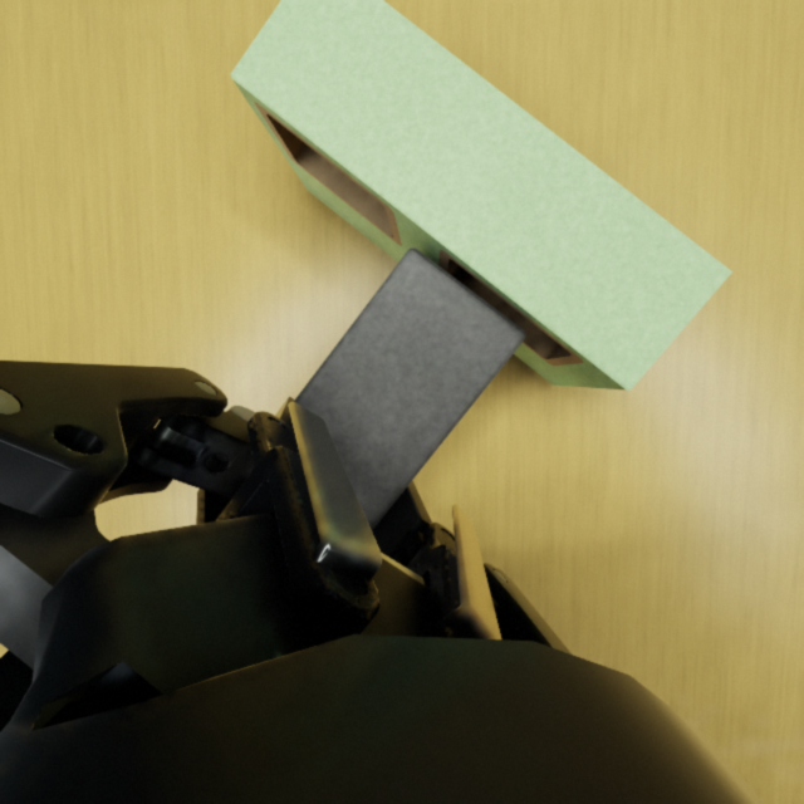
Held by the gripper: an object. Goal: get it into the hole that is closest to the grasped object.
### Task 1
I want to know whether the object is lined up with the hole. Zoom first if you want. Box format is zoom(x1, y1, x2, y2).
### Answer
zoom(280, 200, 630, 550)
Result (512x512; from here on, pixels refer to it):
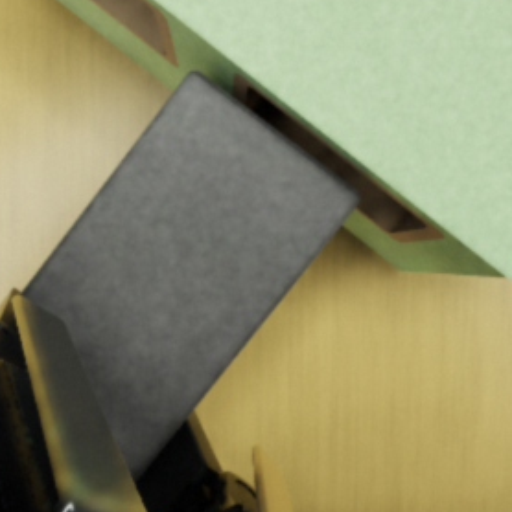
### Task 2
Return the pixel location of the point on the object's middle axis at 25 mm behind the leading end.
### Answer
(212, 221)
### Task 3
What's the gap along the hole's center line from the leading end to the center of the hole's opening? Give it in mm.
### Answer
2 mm
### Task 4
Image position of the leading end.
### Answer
(273, 142)
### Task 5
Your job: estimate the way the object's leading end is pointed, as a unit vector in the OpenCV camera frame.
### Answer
[0.61, -0.79, -0.08]
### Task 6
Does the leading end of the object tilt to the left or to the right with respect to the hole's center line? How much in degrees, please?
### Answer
Left, 1.1 degrees
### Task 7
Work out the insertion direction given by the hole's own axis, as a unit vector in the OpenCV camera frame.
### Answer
[0.62, -0.78, -0.09]
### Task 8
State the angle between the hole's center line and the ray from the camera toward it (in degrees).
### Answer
77.9 degrees
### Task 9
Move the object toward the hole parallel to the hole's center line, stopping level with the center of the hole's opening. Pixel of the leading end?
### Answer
(279, 134)
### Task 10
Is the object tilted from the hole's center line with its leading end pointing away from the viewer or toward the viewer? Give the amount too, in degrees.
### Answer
Away, 0.6 degrees
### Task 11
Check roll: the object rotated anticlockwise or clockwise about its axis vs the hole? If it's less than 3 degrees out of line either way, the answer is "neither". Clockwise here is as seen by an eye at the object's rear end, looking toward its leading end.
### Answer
neither
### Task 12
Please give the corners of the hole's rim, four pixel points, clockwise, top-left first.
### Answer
(247, 83), (430, 227), (389, 233), (243, 118)
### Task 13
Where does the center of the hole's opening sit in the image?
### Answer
(326, 166)
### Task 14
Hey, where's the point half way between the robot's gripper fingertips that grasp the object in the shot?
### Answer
(82, 379)
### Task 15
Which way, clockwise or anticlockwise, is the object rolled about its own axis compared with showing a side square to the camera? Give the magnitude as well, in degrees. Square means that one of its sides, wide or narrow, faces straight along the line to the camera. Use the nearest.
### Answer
Anticlockwise, 3.0 degrees
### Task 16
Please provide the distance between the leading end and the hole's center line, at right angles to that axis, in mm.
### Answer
15 mm
